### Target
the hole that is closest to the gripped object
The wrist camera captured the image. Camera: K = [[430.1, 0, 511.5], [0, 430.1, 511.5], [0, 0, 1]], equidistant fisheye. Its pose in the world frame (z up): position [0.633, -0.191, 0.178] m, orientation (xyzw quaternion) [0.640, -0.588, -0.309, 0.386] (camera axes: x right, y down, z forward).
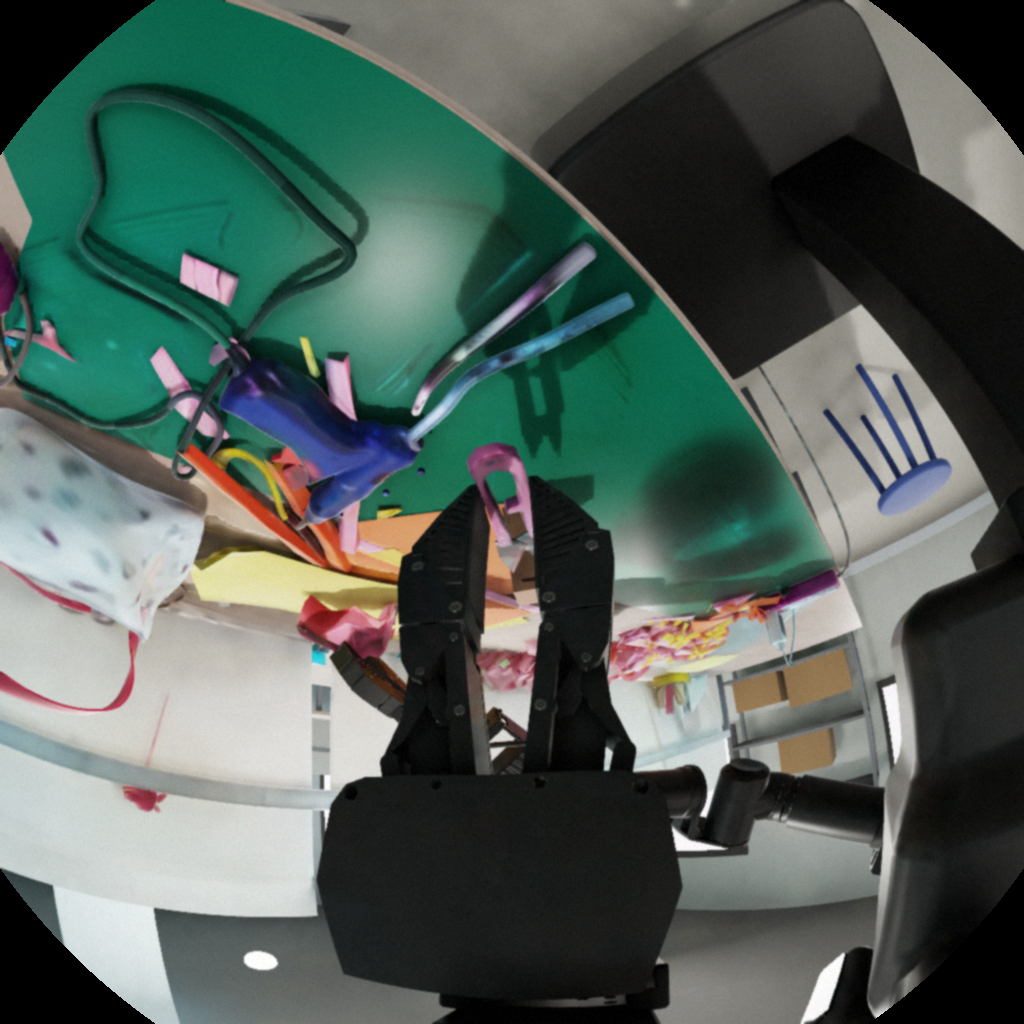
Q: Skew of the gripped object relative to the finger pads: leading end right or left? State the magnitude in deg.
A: 0°
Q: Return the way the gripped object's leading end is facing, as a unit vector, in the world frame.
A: [-0.96, -0.28, 0.00]
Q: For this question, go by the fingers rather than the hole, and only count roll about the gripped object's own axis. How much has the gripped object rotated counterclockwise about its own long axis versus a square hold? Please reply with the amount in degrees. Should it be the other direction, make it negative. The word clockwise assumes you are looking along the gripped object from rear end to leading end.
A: 15
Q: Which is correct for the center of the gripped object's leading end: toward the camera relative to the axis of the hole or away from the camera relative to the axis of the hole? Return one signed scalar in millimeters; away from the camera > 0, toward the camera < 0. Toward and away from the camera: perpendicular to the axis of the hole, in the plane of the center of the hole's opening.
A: -0.2
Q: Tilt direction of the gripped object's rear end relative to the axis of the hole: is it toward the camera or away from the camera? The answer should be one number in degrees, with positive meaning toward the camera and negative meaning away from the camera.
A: 0
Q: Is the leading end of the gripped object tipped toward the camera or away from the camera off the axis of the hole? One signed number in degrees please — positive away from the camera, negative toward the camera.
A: 0
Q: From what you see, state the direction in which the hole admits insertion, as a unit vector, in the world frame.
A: [-0.96, -0.28, 0.00]
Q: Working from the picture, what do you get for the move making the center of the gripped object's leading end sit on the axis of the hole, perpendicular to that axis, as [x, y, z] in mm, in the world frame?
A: [1.8, -6.4, -1.5]
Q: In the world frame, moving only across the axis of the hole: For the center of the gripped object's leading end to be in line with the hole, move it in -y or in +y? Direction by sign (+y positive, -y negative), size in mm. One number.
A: -6.4
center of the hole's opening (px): (541, 578)
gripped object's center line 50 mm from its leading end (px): (514, 531)
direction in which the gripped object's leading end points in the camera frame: [0.17, 0.50, 0.85]
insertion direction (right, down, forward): [0.16, 0.50, 0.85]
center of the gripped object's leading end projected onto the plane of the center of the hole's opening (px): (532, 581)
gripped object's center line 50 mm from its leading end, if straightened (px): (515, 531)
